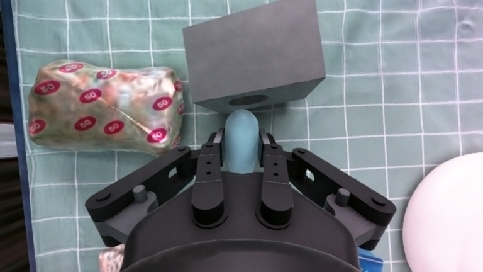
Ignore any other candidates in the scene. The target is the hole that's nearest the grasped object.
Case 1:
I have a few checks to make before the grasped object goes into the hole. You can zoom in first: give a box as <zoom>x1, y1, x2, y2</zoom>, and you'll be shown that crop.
<zoom>170, 70, 310, 210</zoom>
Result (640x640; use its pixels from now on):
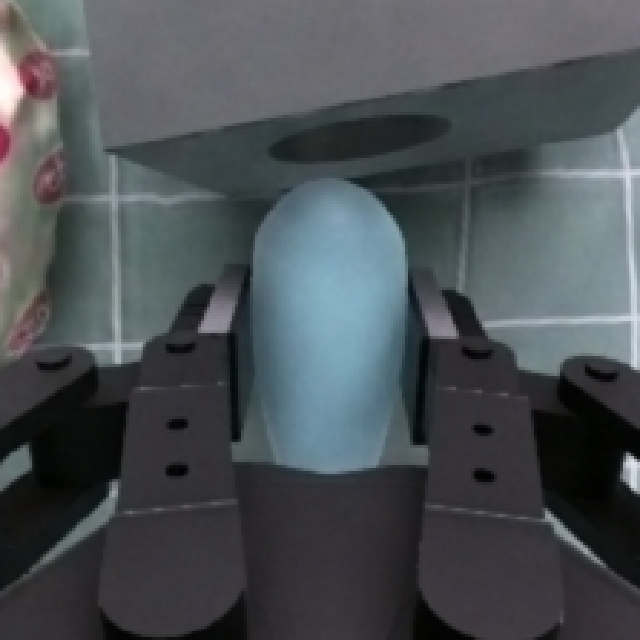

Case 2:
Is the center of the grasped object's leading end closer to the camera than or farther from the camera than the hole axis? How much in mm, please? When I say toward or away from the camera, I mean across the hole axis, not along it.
Hard to tell from this view: probably between 4.0 mm closer and 8.0 mm farther. I'd look again from closer, or from another side.

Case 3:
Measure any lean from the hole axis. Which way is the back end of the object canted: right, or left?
It's canted left.

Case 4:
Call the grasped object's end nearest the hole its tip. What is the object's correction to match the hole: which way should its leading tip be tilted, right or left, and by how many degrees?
Left, 8 degrees

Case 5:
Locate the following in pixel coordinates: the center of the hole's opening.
(359, 141)

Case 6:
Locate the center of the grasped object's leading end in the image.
(329, 179)

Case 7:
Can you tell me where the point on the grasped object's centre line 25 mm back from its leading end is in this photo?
(328, 303)

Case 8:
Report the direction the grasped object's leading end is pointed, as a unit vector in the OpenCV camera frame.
[0.01, -1.00, 0.00]

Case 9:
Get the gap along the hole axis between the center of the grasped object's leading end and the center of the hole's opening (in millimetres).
6.3

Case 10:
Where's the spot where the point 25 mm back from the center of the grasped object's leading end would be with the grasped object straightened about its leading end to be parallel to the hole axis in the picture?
(346, 301)

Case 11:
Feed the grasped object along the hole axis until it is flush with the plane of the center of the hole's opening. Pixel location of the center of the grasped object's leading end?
(325, 148)
